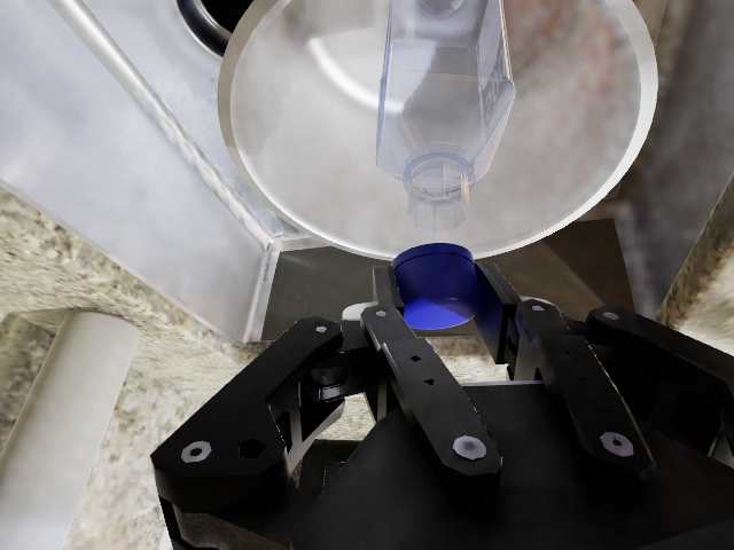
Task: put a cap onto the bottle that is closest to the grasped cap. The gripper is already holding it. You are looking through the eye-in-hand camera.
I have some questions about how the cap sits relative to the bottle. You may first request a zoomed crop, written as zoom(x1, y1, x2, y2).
zoom(340, 140, 530, 330)
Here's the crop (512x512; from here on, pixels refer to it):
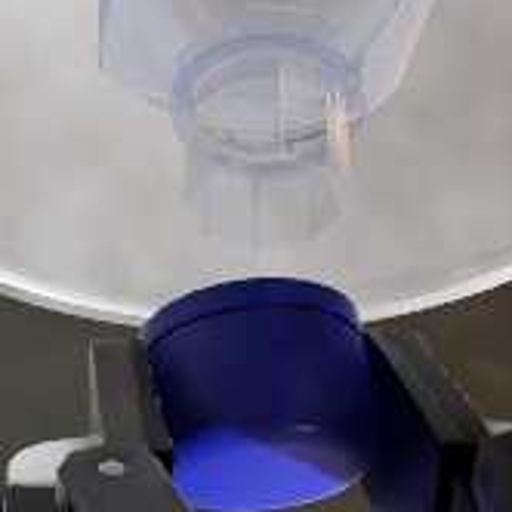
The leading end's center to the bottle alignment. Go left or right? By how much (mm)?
right, 2.7 mm
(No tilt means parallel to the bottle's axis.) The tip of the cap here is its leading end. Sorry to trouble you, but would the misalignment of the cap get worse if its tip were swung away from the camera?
No
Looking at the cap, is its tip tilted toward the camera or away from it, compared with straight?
toward
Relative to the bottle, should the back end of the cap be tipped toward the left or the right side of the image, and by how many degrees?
Toward the left side, 7.2 degrees
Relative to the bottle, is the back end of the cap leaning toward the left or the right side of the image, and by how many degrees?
Toward the right side, 7.2 degrees
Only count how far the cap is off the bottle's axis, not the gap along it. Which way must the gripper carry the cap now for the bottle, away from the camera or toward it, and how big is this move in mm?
Away from the camera, 3.7 mm.
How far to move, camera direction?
3.7 mm away from the camera.
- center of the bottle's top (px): (266, 206)
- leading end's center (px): (247, 335)
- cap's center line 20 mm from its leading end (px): (264, 464)
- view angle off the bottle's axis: 52.1 degrees
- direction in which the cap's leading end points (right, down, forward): [-0.05, -0.89, 0.46]
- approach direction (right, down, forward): [0.08, -0.86, 0.50]
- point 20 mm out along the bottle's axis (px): (266, 314)
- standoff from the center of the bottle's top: 26.0 mm
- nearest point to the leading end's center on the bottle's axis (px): (266, 348)
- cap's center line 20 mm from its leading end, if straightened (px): (245, 460)
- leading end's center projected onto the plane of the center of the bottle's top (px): (249, 192)
